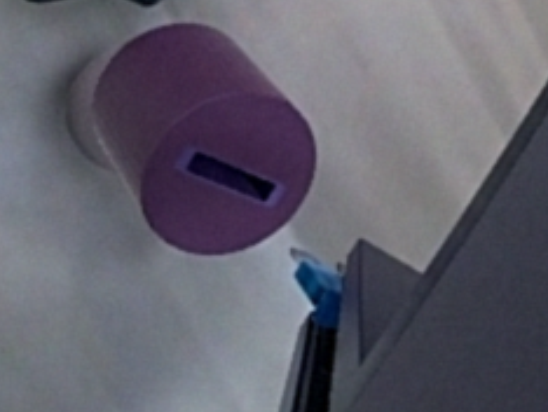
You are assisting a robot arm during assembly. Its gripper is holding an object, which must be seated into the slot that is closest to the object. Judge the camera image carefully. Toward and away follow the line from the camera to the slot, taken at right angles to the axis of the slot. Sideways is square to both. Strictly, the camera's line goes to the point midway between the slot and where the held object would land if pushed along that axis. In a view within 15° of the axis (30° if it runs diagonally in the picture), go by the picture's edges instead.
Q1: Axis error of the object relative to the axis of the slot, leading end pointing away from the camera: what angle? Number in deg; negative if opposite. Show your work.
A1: Leading end at (322, 258)
10 mm back along its center line: (349, 292)
If it were straight, that would be at (351, 294)
The difference has a component of 2.4 px nearer to the camera
At about 4.6 px/mm, that's 2.4 / 4.6 = 0.5 mm
Its rear end leans asin(0.5 / 10) = 3° that way, so its leading end points further from the camera
Answer: +3

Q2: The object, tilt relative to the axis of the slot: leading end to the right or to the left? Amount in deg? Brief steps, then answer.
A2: Leading end at (322, 258)
10 mm back along its center line: (349, 292)
If it were straight, that would be at (351, 294)
The difference has a component of 0.6 px to the left
At about 6.62 px/mm, that's 0.6 / 6.62 = 0.1 mm
Its rear end leans asin(0.1 / 10) = 1° that way, so its leading end points to the right
Answer: Right, 1 degree

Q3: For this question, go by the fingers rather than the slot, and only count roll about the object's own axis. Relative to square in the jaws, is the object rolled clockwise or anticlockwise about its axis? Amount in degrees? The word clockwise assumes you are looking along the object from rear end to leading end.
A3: Anticlockwise, 2 degrees
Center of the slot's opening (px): (231, 177)
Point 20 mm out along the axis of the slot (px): (277, 237)
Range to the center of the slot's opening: 21.6 cm
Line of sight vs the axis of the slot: 38 degrees

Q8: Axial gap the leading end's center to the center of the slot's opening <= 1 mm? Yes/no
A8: No
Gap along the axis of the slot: 30.0 mm
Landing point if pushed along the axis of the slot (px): (248, 167)
